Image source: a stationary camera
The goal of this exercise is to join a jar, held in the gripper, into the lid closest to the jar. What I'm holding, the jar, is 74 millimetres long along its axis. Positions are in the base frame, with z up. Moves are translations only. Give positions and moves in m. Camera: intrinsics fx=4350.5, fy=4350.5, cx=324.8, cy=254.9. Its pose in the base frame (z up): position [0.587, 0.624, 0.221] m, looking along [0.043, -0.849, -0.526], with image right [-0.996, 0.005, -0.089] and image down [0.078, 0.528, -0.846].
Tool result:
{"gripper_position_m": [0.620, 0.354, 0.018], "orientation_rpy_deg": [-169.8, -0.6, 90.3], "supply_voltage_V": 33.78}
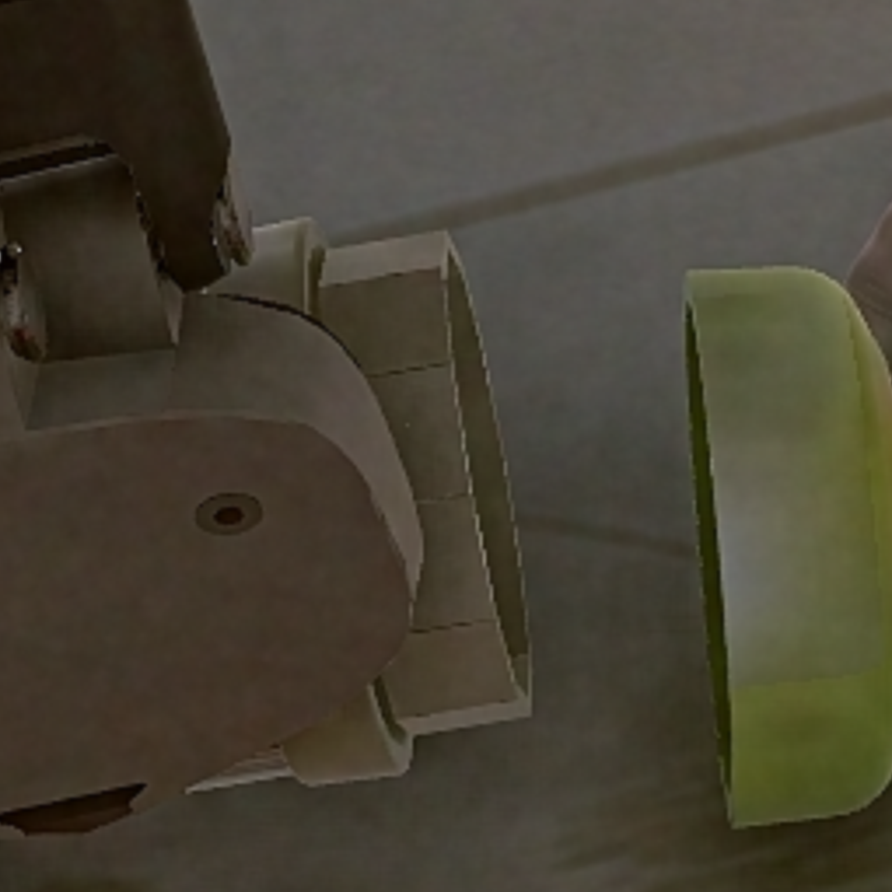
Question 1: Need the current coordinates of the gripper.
[0.620, 0.354, 0.018]

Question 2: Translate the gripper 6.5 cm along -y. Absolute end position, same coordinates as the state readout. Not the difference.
[0.620, 0.289, 0.018]
